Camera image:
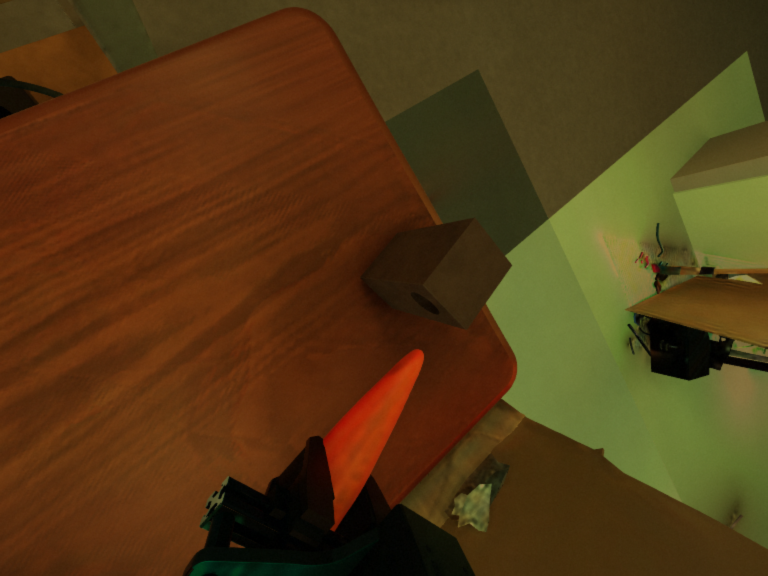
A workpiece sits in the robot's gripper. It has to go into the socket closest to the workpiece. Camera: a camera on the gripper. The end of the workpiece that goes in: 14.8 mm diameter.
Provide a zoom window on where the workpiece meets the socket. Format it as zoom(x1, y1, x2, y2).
zoom(290, 220, 510, 440)
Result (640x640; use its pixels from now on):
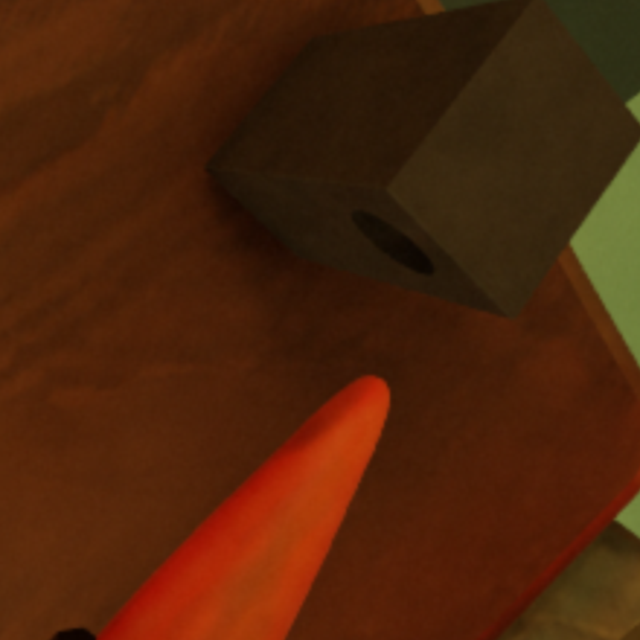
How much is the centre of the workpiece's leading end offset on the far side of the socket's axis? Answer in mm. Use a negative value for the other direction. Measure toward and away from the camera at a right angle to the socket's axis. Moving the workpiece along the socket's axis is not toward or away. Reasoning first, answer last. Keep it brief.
Leading end at (381, 379), socket at (392, 242)
Gap along the axis ≈ 21.2 mm
Pushed straight in, it lands at (451, 284)
Its miss has a component of 1.1 px closer to the camera
Scale that way ≈ 1.45 px/mm
Offset = 1.1 / 1.45 = 0.8 mm
Final answer: -0.8
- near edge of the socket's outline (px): (398, 230)
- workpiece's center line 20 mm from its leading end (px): (313, 474)
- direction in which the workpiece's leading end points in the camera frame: [0.61, -0.76, 0.24]
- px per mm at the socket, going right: 5.5
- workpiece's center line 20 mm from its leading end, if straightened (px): (312, 474)
